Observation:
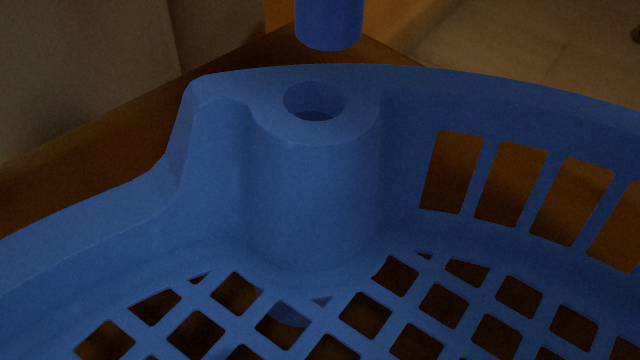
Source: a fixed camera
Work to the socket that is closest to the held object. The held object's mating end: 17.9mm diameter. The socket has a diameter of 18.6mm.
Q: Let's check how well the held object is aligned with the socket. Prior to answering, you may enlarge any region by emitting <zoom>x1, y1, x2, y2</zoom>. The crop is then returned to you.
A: <zoom>220, 0, 400, 180</zoom>
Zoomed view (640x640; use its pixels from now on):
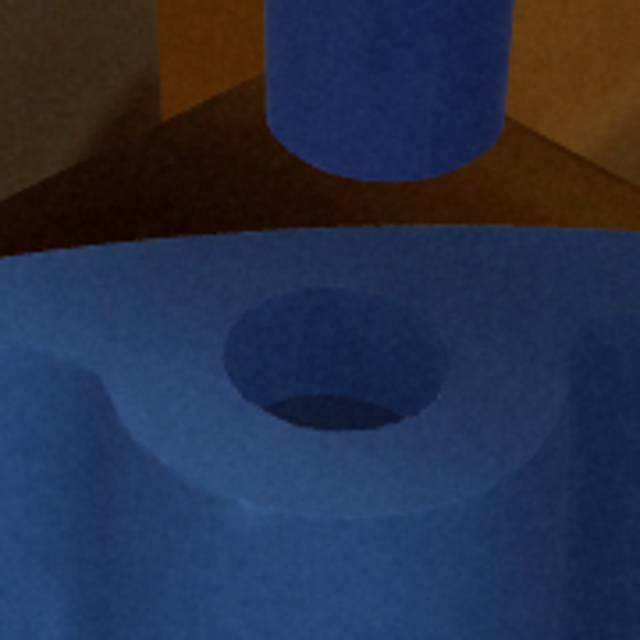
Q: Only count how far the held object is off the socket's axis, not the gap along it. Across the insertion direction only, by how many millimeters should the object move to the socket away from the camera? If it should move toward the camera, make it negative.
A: -1.3 mm
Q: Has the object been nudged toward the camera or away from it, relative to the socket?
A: Away from it
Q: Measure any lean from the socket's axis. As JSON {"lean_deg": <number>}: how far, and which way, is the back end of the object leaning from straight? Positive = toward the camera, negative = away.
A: {"lean_deg": -3}
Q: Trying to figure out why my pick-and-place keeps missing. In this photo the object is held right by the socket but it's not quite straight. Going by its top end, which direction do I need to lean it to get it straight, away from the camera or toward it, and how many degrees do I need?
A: Toward the camera, 3°
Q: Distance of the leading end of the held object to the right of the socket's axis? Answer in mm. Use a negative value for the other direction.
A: 2.5
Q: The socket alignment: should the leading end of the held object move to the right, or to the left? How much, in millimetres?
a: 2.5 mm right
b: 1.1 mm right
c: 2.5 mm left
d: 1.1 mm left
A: c
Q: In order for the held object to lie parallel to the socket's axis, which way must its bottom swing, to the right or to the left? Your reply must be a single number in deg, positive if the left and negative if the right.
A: 3
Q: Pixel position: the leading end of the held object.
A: (385, 126)
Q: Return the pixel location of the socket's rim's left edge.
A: (223, 347)
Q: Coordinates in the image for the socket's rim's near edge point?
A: (330, 430)
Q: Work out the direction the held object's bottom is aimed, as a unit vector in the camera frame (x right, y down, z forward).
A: [-0.02, 0.71, 0.70]
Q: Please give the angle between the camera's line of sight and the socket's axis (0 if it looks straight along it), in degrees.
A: 51
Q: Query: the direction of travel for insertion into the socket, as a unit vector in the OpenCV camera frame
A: [-0.06, 0.68, 0.73]
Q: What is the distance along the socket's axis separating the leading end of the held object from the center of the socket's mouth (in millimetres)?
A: 21.3
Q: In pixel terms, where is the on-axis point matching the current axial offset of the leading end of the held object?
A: (351, 133)
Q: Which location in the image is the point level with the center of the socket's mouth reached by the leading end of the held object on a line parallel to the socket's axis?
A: (366, 348)
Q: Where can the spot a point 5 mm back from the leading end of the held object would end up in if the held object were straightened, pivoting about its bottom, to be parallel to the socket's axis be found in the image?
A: (390, 67)
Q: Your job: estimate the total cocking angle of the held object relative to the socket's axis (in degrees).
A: 4
